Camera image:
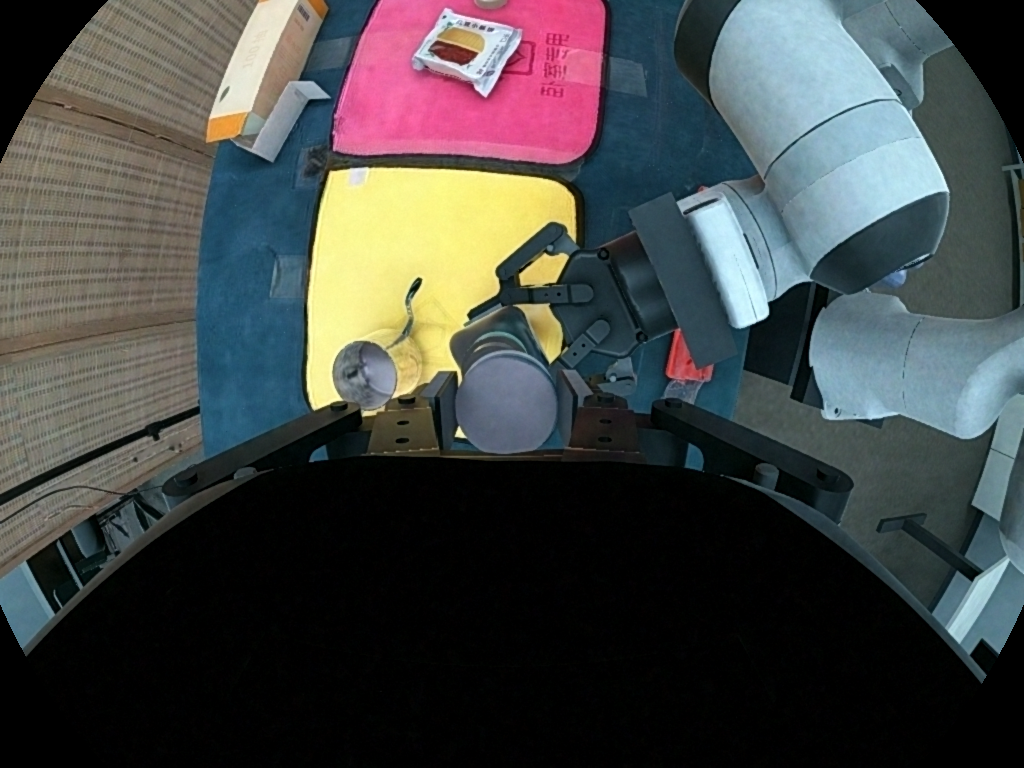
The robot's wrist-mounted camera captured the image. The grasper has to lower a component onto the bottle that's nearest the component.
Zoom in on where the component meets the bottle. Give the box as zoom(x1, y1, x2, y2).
zoom(440, 320, 600, 480)
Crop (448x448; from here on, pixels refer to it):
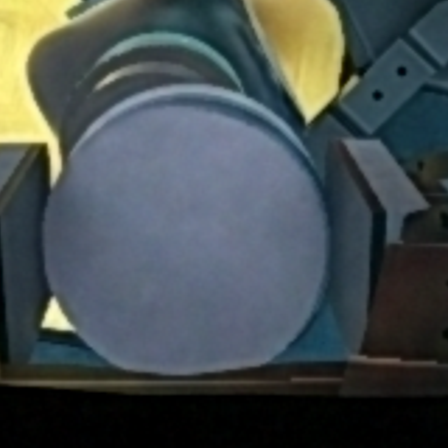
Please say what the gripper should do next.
Shift the component 7 mm left and 3 mm up in the image. Then push it straight on.
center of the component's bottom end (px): (189, 215)
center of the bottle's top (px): (151, 162)
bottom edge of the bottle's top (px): (152, 251)
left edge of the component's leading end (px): (57, 215)
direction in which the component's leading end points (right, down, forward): [0.00, -0.18, 0.98]
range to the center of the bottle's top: 18.6 cm
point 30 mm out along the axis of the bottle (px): (139, 202)
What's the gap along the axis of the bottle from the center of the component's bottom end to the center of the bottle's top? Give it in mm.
Hard to tell when looking along the axis: probably 15 to 35 mm. A side view would help.
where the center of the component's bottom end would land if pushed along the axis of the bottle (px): (192, 177)
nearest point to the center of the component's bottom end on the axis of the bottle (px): (140, 198)
